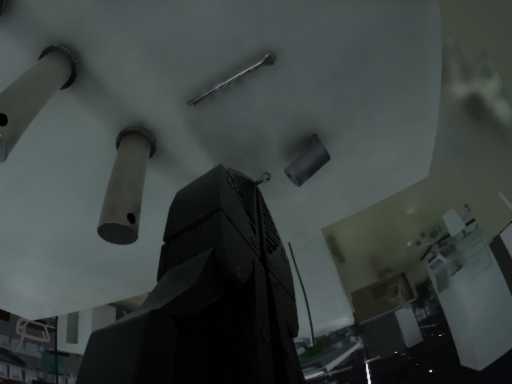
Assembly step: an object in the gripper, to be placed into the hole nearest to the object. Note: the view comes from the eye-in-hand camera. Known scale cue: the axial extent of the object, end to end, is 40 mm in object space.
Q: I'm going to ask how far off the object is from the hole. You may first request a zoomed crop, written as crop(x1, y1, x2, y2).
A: crop(230, 100, 330, 200)
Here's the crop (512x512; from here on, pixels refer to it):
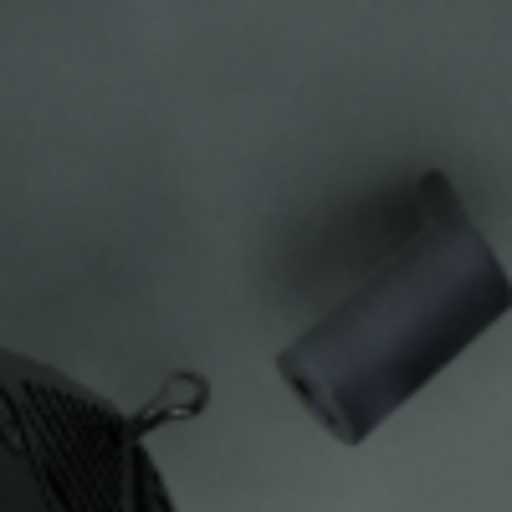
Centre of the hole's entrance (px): (314, 401)
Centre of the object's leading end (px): (205, 377)
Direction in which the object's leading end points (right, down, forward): [0.82, -0.57, 0.04]
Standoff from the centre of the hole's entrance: 8.6 mm
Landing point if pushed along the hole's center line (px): (257, 333)
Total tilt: 5.9°
